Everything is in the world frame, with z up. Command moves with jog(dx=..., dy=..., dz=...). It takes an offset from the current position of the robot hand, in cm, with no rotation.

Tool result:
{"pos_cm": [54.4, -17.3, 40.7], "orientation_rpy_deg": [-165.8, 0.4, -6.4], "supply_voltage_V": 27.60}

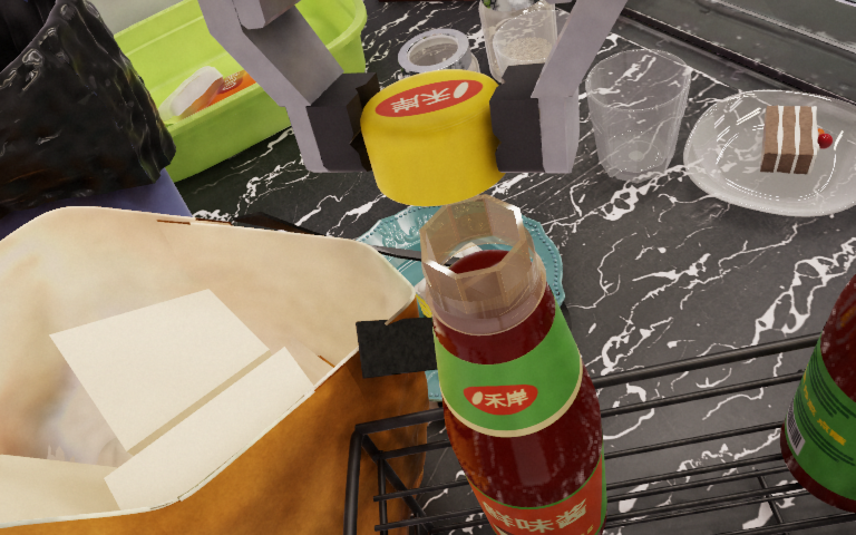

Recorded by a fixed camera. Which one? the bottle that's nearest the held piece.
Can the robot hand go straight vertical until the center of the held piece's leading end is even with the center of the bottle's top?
jog(dx=0.0, dy=0.0, dz=-1.2)
